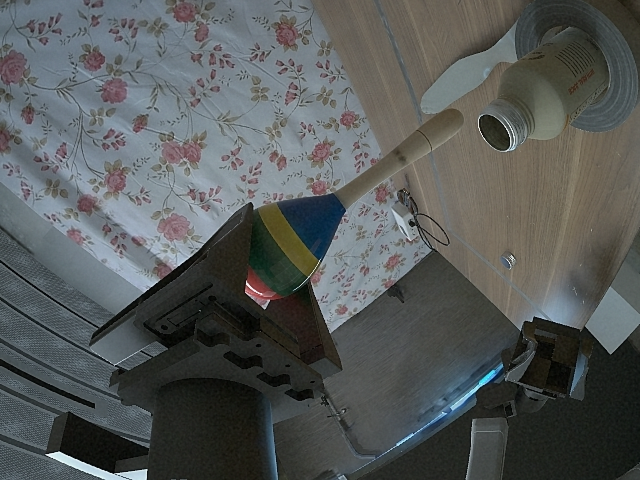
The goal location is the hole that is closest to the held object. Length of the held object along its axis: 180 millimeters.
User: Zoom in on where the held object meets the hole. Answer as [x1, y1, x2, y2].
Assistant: [390, 0, 550, 160]
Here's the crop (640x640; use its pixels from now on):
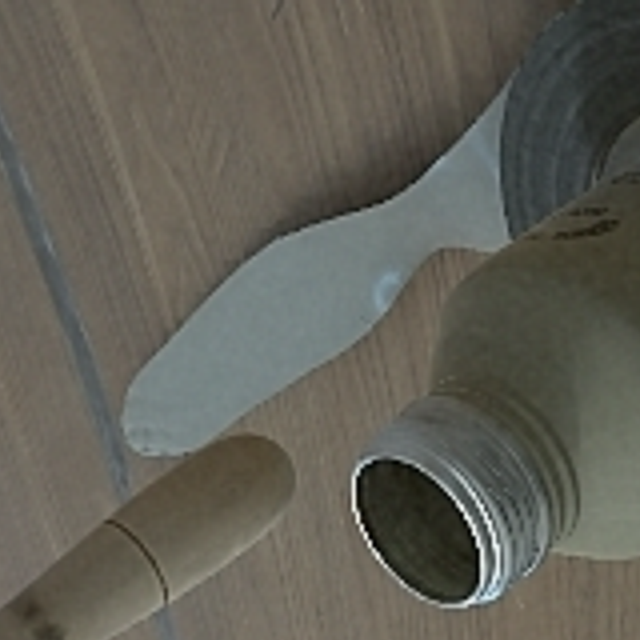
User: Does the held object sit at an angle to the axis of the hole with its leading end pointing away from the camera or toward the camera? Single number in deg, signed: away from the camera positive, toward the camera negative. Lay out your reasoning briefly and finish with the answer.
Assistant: If it were straight, the held object would be seen about 57° from end-on
It's seen about 61° from end-on
Its rear end leans 61 - 57 = 4° away from the camera, so its leading end points toward the camera
So: -4
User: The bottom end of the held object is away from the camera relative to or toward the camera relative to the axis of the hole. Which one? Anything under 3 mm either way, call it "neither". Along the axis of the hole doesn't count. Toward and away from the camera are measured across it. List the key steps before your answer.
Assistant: Leading end at (282, 456), hole at (415, 531)
Gap along the axis ≈ 21.1 mm
Pushed straight in, it lands at (362, 399)
Its miss has a component of 36.7 px toward the camera
Scale that way ≈ 3.23 px/mm
Offset = 36.7 / 3.23 = 11.4 mm
So: Toward
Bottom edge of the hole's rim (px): (463, 600)
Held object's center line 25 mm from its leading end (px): (174, 533)
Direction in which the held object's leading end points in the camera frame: [0.80, -0.59, -0.06]
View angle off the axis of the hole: 54°
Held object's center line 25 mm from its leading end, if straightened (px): (178, 531)
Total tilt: 4°
